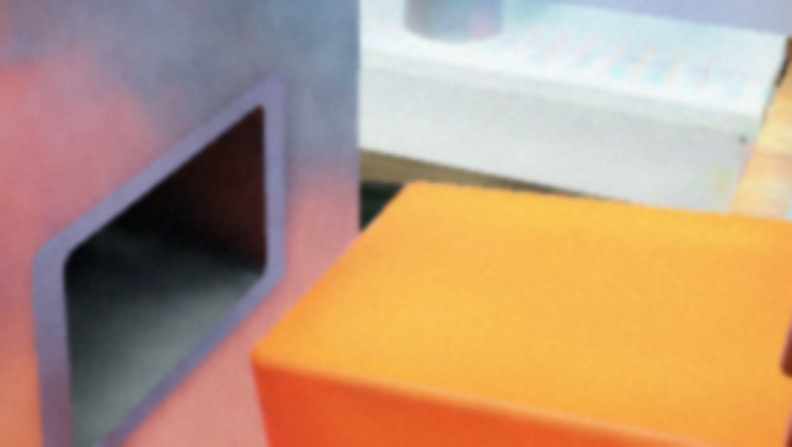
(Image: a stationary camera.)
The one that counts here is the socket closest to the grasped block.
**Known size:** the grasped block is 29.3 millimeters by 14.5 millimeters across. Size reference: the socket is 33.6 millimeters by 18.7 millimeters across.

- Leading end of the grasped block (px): (346, 332)
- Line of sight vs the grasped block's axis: 62°
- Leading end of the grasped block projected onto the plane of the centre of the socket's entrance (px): (184, 285)
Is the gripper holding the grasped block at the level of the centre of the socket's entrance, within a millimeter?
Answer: No
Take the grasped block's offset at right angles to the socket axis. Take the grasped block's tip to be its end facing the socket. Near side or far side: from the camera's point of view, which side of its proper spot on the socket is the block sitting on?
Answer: Far side
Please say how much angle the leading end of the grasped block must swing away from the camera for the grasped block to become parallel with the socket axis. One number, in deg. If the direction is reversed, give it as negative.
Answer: -8
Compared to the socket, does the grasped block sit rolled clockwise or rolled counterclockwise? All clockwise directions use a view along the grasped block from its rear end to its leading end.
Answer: Counterclockwise
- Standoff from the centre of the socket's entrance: 15.7 mm
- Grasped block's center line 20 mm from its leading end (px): (581, 375)
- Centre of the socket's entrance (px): (178, 266)
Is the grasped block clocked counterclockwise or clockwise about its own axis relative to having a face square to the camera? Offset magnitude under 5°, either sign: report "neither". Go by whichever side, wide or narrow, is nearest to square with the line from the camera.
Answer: Counterclockwise
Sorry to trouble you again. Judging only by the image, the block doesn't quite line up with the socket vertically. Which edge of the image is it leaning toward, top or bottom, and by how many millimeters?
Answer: Bottom, 1.4 mm
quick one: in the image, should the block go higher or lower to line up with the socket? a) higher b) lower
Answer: a
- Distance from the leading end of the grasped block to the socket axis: 2.6 mm
